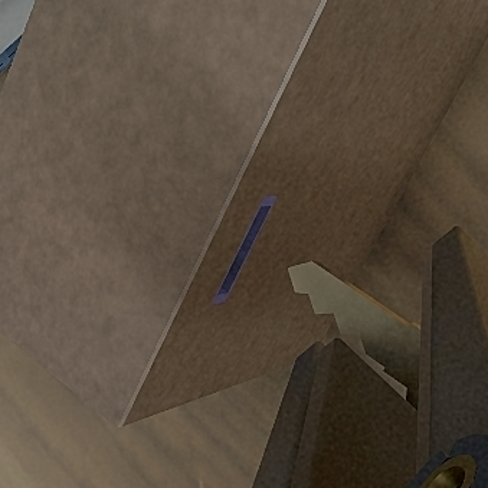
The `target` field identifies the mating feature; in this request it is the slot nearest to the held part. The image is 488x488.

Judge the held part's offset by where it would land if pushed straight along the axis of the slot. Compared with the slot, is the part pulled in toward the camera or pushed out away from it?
Pulled in
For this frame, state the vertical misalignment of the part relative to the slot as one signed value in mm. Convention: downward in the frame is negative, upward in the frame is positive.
+2 mm
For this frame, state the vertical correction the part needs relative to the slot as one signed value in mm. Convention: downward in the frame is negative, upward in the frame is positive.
-2 mm
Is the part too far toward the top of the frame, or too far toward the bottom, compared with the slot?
Too far toward the top
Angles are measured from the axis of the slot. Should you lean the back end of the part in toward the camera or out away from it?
away
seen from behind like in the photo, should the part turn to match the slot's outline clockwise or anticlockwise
anticlockwise
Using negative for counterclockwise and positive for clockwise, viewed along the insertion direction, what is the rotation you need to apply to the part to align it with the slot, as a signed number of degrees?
-3°
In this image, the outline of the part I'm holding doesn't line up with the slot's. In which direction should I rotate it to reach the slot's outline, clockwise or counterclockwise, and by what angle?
Counterclockwise, 3°.
